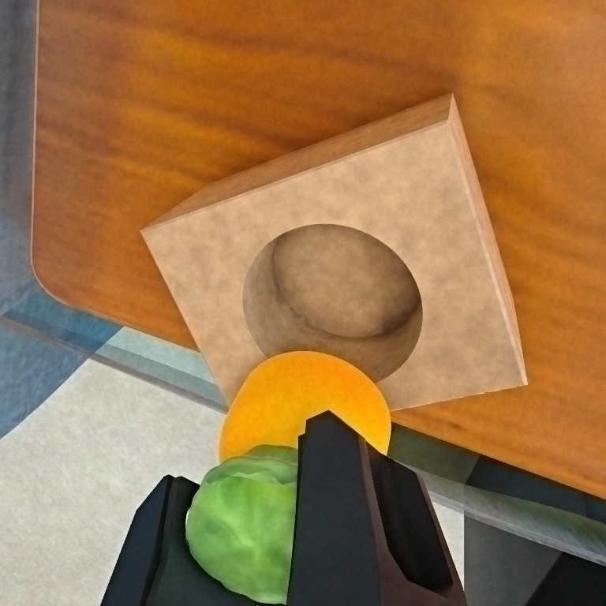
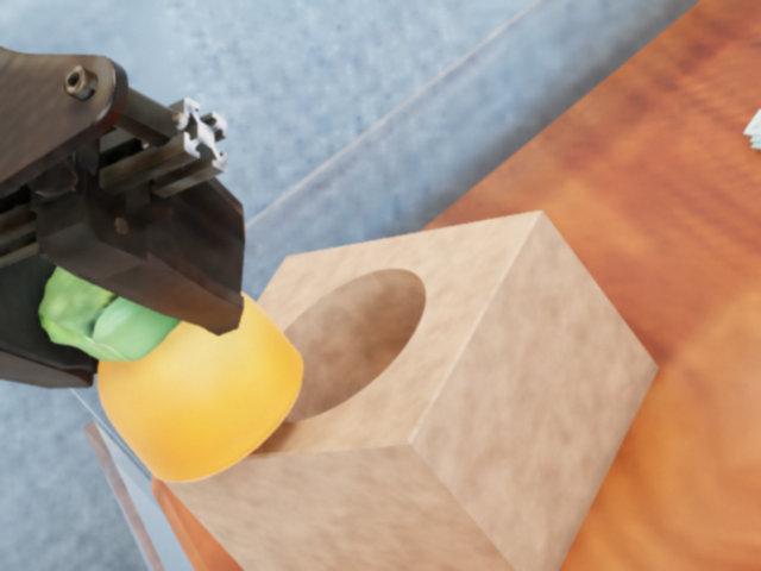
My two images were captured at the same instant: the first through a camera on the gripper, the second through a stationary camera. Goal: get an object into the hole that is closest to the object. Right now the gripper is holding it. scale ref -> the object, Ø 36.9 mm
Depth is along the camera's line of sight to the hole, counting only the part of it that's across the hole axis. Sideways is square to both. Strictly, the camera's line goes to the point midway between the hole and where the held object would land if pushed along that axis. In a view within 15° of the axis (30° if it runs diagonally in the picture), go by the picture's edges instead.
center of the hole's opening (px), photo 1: (329, 311)
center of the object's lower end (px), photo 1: (314, 416)
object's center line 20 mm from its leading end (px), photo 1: (293, 469)
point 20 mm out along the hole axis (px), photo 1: (309, 355)
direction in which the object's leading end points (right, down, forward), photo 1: [0.23, -0.40, 0.89]
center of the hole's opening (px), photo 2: (338, 344)
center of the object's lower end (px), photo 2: (229, 417)
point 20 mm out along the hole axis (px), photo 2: (279, 273)
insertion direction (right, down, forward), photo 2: [0.56, 0.69, 0.46]
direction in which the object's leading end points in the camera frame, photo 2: [0.54, 0.71, 0.45]
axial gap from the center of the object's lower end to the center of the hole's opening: 5.1 mm
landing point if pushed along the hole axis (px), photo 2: (244, 434)
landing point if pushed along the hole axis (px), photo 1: (318, 404)

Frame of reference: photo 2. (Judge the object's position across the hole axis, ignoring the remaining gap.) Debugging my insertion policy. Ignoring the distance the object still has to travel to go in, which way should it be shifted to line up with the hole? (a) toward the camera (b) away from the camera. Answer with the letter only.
b

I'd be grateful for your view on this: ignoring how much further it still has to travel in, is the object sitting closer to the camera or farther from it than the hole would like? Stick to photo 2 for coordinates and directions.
closer

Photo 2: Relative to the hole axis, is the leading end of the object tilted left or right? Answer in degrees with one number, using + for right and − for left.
-1.4

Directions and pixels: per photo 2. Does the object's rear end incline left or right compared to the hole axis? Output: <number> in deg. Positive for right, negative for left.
+1.4

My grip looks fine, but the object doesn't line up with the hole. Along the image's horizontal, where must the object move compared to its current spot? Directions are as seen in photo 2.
To the right of it.

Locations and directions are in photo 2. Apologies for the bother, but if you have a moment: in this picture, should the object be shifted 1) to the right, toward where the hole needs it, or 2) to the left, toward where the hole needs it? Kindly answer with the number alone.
1
